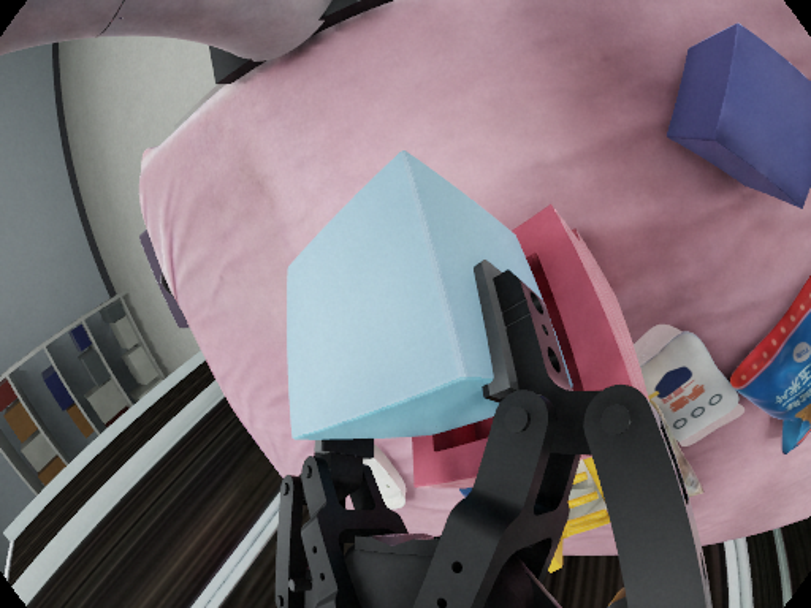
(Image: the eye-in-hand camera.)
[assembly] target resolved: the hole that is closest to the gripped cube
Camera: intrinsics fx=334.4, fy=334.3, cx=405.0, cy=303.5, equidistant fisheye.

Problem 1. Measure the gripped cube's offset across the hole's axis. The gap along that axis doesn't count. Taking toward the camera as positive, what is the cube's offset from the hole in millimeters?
-4.6 mm
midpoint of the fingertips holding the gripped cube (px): [408, 332]
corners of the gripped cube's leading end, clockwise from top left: [405, 305], [516, 234], [574, 387], [430, 435]
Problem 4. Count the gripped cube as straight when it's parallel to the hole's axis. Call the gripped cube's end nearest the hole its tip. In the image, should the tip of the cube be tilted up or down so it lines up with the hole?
down
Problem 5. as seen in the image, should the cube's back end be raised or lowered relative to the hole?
it should be raised.
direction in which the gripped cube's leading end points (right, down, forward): [0.70, 0.23, 0.67]
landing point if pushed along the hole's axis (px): [484, 344]
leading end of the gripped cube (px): [474, 339]
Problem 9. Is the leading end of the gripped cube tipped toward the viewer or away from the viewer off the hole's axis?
away
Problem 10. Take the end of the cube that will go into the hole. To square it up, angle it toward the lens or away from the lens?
Toward the lens
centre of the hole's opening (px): [488, 353]
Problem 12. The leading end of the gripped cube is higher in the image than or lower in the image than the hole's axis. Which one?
higher
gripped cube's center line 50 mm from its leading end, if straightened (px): [386, 292]
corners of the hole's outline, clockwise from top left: [423, 321], [536, 251], [587, 402], [433, 452]
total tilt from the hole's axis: 11°
